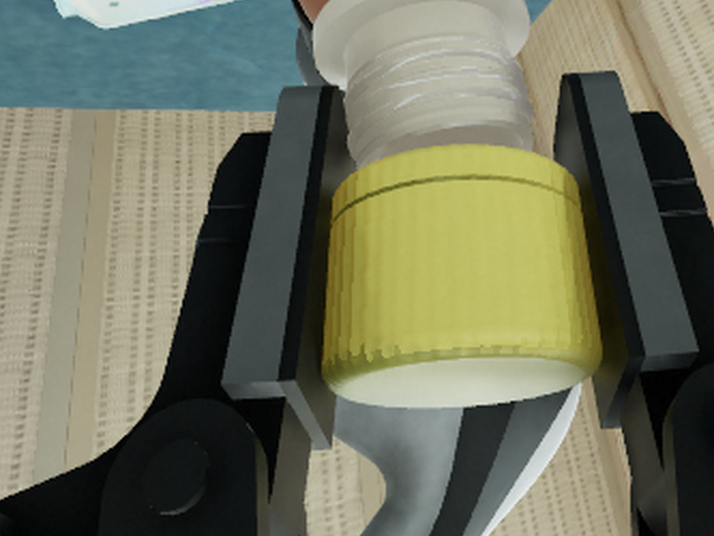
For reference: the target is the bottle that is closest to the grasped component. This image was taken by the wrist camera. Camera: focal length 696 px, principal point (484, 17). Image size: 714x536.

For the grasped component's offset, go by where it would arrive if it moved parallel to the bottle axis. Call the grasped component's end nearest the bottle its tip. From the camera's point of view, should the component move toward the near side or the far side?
Toward the far side.
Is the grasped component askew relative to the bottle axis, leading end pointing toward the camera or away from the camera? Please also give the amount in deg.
5° away
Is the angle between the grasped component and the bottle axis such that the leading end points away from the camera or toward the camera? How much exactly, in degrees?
5° away
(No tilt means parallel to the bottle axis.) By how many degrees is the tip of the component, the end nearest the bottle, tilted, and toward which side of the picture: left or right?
8° to the right
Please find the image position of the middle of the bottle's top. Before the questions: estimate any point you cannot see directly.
(447, 160)
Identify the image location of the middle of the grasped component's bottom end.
(456, 198)
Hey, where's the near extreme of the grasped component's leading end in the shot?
(447, 141)
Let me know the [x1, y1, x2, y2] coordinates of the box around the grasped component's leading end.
[332, 141, 577, 242]
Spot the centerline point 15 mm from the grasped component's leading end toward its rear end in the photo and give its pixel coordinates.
(462, 322)
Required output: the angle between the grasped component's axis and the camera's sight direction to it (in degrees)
67
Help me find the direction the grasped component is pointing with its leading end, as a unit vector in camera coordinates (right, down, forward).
[-0.07, -0.79, 0.61]
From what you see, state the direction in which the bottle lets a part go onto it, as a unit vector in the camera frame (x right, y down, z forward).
[-0.22, -0.82, 0.53]
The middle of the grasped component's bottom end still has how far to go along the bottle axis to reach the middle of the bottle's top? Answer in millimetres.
7.5 mm
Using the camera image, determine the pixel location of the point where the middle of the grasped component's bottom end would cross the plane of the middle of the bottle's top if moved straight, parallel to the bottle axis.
(445, 144)
